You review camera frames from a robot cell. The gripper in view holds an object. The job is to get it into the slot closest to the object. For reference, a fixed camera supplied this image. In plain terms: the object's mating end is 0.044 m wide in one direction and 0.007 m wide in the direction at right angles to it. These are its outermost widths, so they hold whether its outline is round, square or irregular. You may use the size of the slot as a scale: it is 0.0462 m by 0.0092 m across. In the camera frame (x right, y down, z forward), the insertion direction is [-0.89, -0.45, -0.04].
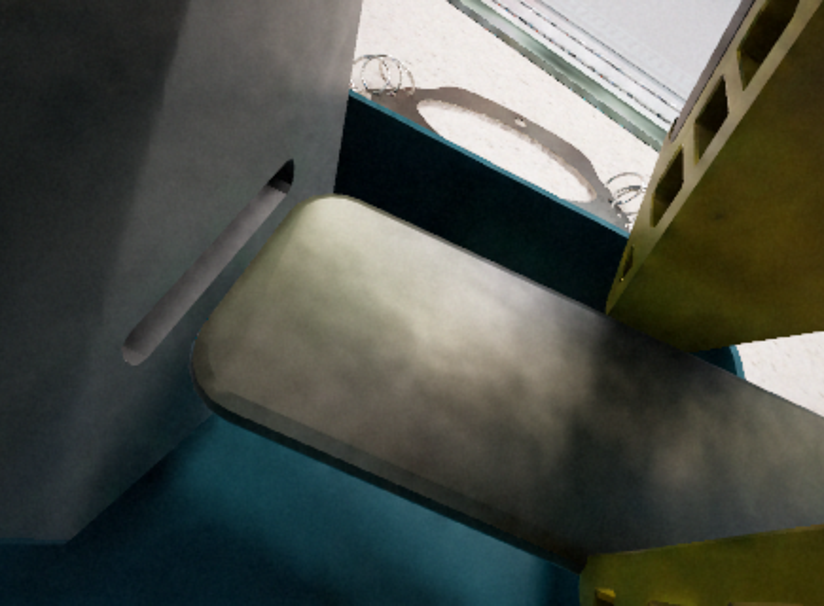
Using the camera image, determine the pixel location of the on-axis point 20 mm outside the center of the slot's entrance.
(330, 300)
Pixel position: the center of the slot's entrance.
(224, 248)
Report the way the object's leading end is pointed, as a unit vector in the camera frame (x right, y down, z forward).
[-0.91, -0.42, -0.04]
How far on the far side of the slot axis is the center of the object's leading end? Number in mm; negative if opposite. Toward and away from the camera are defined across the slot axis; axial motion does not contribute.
-4
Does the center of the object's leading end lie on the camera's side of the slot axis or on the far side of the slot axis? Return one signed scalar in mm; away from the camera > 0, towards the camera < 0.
-4
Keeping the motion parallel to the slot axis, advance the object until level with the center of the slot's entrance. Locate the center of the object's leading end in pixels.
(210, 250)
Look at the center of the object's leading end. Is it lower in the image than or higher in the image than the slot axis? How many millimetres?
1 mm lower
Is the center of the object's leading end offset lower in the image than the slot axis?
yes
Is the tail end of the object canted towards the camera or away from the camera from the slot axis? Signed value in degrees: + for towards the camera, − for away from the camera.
0
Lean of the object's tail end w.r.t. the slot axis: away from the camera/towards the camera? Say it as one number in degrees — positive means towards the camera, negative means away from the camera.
0
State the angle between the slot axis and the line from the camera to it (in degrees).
67
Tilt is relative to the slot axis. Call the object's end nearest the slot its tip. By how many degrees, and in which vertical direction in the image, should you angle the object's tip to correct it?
2° up
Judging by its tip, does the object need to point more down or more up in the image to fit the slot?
up
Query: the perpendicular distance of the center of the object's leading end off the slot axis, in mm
5
